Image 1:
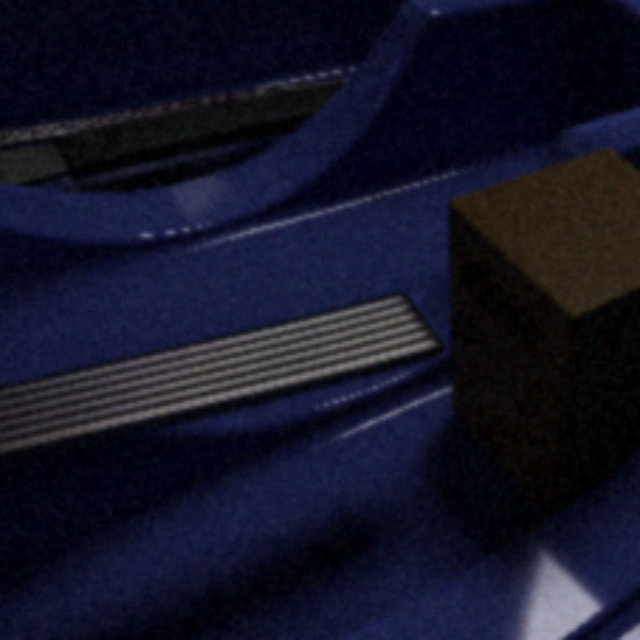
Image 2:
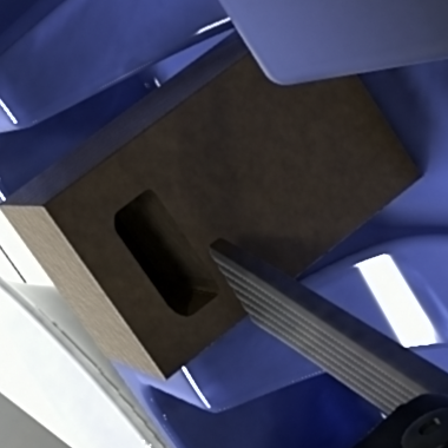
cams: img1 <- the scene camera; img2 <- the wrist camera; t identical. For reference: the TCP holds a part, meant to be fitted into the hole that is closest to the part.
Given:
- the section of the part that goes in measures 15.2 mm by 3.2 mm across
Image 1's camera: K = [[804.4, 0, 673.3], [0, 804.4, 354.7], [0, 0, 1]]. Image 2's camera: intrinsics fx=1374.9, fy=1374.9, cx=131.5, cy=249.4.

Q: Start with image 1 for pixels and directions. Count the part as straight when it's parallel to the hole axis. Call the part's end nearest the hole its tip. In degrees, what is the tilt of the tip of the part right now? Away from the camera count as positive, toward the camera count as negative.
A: +2°
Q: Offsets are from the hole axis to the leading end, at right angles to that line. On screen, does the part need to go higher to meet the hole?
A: No
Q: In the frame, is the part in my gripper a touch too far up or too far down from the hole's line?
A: up
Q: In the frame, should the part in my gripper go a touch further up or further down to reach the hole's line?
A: down
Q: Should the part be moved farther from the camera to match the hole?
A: No
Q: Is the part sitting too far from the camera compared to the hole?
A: Yes
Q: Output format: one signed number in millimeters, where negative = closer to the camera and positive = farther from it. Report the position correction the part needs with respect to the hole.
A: -8
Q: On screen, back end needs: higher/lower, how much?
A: Lower, 8°
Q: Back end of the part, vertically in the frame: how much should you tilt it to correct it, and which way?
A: 8°, down
